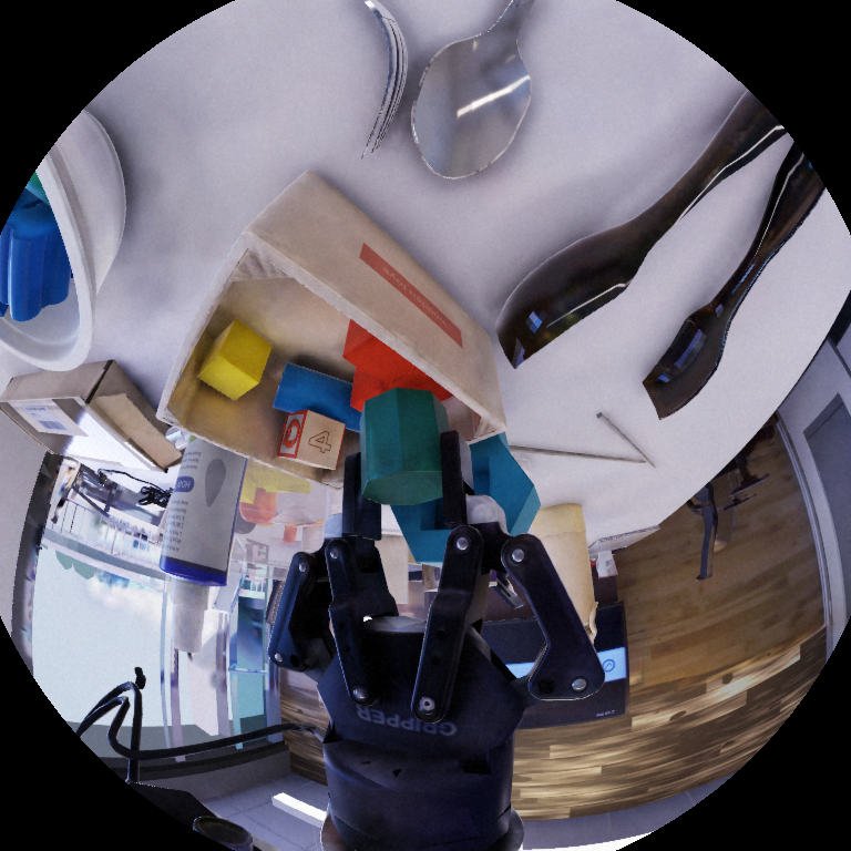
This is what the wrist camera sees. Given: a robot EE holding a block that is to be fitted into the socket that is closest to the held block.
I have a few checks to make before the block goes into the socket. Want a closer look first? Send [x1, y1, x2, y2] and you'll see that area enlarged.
[370, 380, 560, 570]
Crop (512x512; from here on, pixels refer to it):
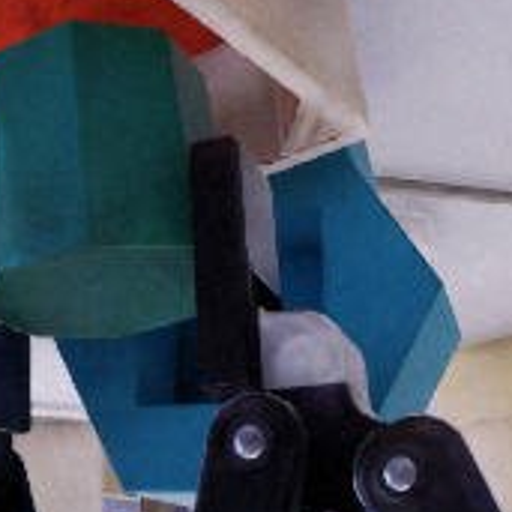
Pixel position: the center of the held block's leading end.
(150, 227)
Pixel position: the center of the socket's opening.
(229, 307)
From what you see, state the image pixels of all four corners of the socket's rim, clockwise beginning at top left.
(145, 229), (320, 205), (326, 395), (135, 407)
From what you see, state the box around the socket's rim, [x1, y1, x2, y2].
[135, 205, 326, 407]
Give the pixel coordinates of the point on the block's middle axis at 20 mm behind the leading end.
(95, 187)
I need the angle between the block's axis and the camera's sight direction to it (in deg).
34
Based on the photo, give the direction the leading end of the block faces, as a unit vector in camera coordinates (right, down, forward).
[0.45, 0.43, 0.78]
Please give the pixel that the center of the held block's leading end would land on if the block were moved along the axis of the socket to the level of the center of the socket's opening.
(228, 296)
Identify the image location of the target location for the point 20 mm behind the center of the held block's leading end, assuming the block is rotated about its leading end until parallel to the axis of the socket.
(100, 182)
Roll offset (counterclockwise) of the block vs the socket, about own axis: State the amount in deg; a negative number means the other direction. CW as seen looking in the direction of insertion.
10
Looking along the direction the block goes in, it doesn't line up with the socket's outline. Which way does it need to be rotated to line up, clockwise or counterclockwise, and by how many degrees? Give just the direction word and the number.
clockwise 10
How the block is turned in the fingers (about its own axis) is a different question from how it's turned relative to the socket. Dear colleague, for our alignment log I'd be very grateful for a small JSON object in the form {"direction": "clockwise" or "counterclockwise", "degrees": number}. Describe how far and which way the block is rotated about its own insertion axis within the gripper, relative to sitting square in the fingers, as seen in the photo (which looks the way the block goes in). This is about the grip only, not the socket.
{"direction": "counterclockwise", "degrees": 6}
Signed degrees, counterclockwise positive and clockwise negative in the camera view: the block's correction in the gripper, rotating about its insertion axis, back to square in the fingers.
-6°
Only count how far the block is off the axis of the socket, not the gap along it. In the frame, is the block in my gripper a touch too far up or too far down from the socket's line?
up
